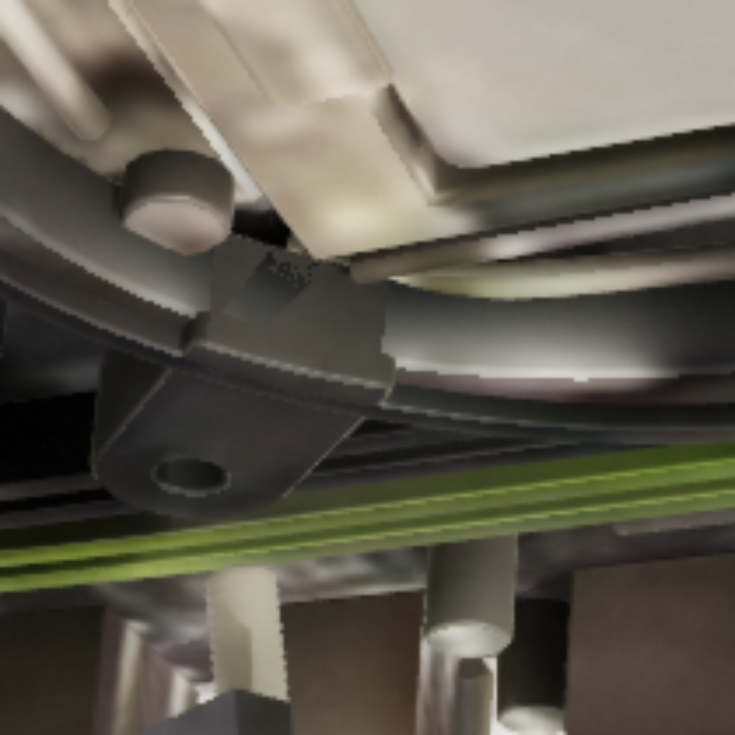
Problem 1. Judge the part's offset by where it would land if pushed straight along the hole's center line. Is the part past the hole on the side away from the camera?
No
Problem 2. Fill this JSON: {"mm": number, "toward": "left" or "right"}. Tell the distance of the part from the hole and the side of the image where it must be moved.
{"mm": 3.1, "toward": "left"}
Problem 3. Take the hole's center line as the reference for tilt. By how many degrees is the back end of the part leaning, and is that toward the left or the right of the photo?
9°, toward the right.
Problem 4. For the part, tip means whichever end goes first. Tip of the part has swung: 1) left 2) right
1
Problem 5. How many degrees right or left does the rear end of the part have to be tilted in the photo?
9° left.
